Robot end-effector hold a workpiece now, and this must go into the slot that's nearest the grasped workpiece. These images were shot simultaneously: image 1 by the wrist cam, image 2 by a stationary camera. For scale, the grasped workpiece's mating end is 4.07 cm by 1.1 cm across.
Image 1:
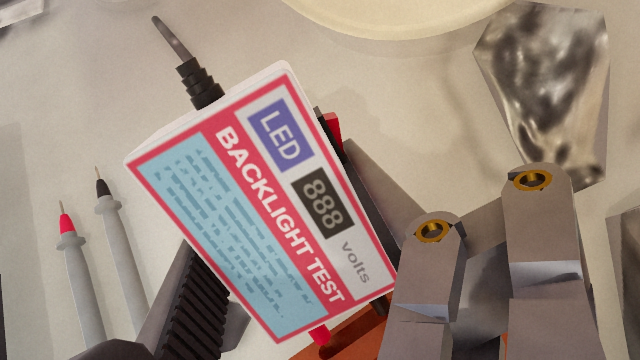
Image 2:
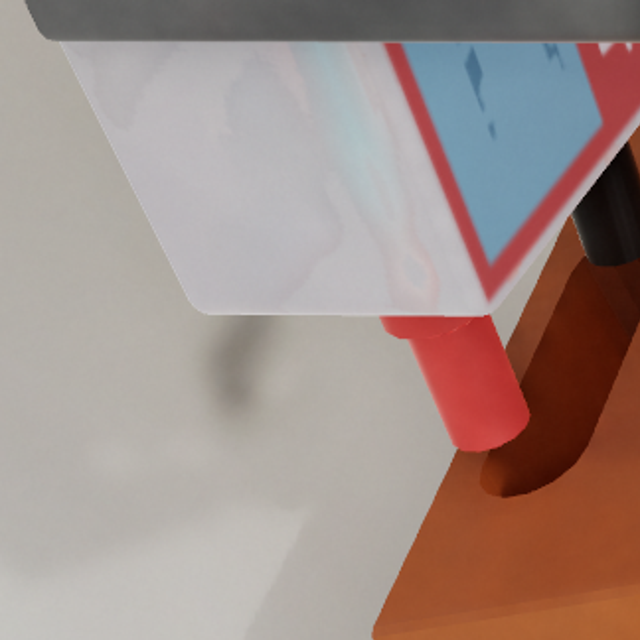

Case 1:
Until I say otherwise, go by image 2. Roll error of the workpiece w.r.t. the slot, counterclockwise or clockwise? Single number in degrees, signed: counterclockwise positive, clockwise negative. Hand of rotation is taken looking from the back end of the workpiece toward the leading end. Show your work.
Across its leading end, its midline runs from (525, 331) to (594, 331)
Matched to the slot, that would run from (523, 334) to (596, 328)
So it's rolled about 9° clockwise
So: -9
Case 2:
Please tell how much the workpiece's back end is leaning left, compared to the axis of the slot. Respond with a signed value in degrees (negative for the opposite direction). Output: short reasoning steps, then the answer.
Leading end at (559, 331)
30 mm back along its center line: (456, 61)
If it were straight, that would be at (409, 80)
The difference has a component of 49.7 px right
At about 11.06 px/mm, that's 49.7 / 11.06 = 4.5 mm
Its back end leans asin(4.5 / 30) = 9° that way, so its leading end points left
So: -9
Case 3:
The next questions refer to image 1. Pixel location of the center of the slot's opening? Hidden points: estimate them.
(357, 328)
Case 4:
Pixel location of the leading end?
(352, 323)
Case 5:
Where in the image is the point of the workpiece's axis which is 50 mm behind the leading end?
(297, 241)
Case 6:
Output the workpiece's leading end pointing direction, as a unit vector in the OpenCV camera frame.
[0.46, 0.79, 0.39]
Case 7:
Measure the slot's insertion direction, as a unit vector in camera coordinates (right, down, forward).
[0.54, 0.80, 0.26]
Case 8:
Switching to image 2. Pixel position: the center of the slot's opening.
(579, 354)
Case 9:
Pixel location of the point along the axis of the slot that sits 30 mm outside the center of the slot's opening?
(431, 107)
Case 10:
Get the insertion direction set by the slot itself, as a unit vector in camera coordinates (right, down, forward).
[0.44, 0.70, 0.56]
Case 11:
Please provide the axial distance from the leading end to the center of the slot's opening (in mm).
3.4 mm
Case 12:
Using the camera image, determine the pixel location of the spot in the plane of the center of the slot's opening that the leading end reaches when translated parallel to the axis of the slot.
(575, 357)
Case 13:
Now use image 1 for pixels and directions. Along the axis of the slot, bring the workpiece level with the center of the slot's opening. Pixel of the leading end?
(356, 328)
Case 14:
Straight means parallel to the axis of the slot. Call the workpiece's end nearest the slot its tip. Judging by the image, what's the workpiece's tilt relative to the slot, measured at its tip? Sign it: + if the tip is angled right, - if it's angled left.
-2°
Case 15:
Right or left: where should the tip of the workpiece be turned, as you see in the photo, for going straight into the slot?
right
